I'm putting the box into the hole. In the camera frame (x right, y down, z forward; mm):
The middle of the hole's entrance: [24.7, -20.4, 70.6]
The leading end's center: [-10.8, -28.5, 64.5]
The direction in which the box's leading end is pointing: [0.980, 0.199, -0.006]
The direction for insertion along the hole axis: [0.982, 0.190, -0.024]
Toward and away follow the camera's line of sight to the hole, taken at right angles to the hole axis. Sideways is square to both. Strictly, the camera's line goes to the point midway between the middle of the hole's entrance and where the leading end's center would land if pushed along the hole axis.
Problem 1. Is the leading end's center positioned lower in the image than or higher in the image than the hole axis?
higher
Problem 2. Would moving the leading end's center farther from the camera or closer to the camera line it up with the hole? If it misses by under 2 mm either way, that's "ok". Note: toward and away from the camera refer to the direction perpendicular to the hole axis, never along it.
farther
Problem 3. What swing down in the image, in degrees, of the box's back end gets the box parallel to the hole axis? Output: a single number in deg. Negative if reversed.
1
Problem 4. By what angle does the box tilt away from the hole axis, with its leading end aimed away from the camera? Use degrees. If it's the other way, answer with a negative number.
1
